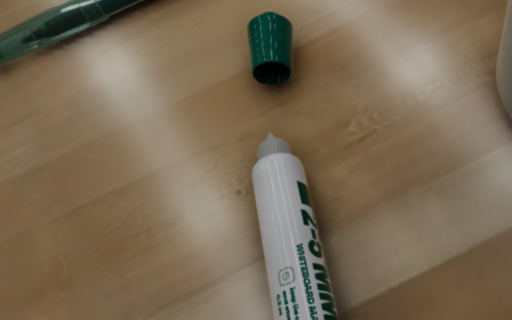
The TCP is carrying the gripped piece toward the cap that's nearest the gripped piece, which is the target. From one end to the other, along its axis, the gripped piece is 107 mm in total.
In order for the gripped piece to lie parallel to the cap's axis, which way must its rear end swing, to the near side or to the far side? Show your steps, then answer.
If it were straight, the gripped piece would be seen about 59° from end-on
It's seen about 50° from end-on
Its rear end leans 59 - 50 = 9° to the near side, so its leading end points to the far side
So: far side

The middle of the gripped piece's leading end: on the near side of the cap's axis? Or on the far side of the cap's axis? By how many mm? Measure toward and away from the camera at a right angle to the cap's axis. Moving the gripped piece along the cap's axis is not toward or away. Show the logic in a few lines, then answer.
Leading end at (270, 133), cap at (271, 73)
Gap along the axis ≈ 26.3 mm
Pushed straight in, it lands at (267, 74)
Its miss has a component of 0.9 px to the far side
Scale that way ≈ 1.64 px/mm
Offset = 0.9 / 1.64 = 0.5 mm
So: 0.5 mm to the far side

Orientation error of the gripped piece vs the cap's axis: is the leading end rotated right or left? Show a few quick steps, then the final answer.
Leading end at (270, 133)
50 mm back along its center line: (294, 258)
If it were straight, that would be at (276, 270)
The difference has a component of 18.9 px right
At about 3.27 px/mm, that's 18.9 / 3.27 = 5.8 mm
Its rear end leans asin(5.8 / 50) = 7° that way, so its leading end points left
So: left
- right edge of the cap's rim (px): (290, 72)
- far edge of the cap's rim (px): (272, 84)
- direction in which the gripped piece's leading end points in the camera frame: [-0.20, -0.79, 0.59]
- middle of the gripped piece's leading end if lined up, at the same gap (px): (274, 132)
